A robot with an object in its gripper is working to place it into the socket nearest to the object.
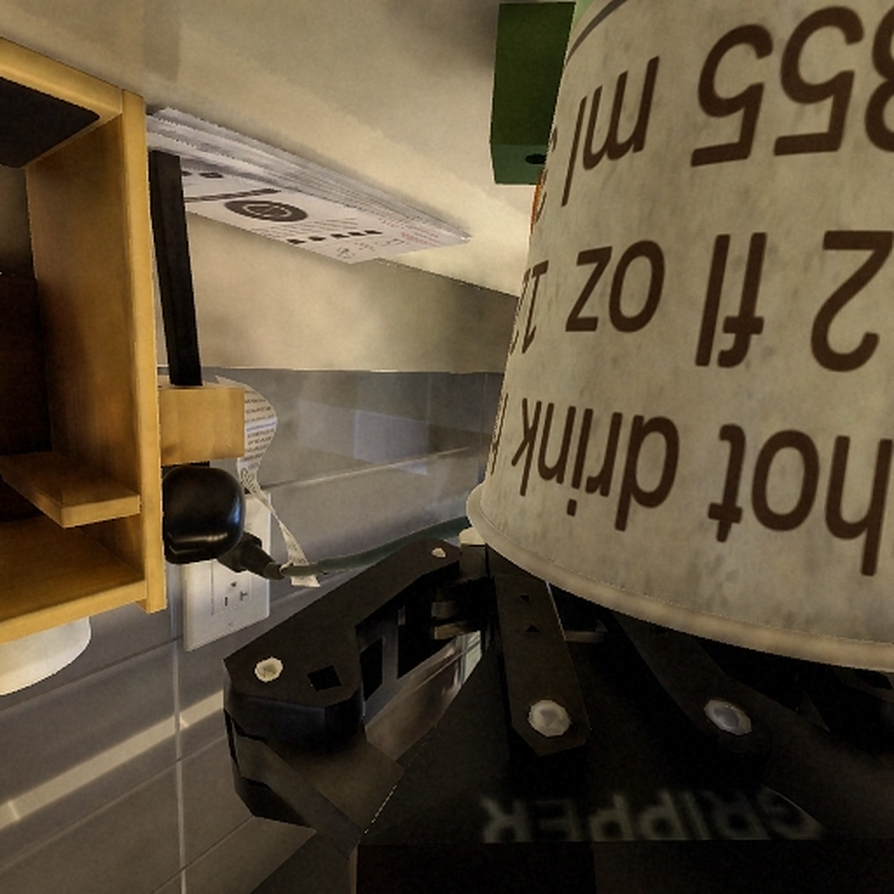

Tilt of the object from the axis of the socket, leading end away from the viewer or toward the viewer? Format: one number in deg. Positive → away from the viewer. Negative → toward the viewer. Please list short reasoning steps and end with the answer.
If it were straight, the object would be seen about 70° from end-on
It's seen about 77° from end-on
Its back end leans 77 - 70 = 7° away from the viewer, so its leading end points toward the viewer
Answer: -7
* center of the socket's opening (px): (537, 159)
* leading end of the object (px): (546, 168)
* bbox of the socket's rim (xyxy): [524, 154, 549, 164]
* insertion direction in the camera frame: [0.06, -0.98, -0.18]
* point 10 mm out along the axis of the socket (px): (533, 199)
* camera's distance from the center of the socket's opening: 15.3 cm
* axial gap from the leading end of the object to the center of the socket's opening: 1.6 mm
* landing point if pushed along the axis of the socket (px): (546, 162)
